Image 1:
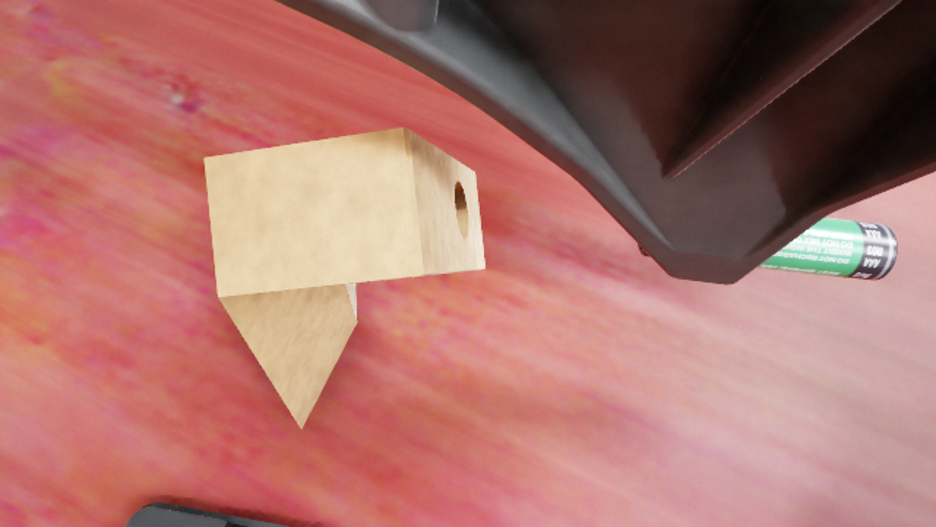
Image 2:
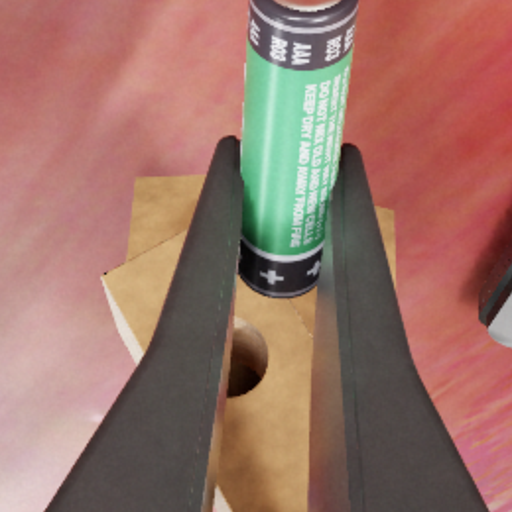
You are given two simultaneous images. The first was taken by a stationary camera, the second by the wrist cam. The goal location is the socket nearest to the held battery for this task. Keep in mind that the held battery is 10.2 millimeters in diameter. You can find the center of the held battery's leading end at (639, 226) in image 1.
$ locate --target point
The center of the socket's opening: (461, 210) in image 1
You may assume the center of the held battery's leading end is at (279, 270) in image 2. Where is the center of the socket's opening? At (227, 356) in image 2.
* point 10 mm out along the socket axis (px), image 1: (515, 203)
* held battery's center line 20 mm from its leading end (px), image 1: (749, 238)
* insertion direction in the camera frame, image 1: [-0.97, 0.11, 0.20]
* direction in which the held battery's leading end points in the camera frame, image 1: [-0.99, -0.10, -0.08]
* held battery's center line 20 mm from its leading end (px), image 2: (289, 155)
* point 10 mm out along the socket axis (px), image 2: (226, 338)
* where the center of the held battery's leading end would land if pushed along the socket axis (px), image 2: (274, 338)
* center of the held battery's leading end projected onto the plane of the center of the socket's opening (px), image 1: (464, 246)
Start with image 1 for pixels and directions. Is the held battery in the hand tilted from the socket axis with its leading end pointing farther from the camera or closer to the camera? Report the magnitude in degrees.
16° closer
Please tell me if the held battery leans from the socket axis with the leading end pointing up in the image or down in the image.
up
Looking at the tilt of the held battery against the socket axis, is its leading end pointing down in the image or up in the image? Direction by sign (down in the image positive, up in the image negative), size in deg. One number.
-13
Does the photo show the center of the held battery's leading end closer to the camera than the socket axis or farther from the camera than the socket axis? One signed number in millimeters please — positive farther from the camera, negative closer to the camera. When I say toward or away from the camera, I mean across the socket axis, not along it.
-1.4
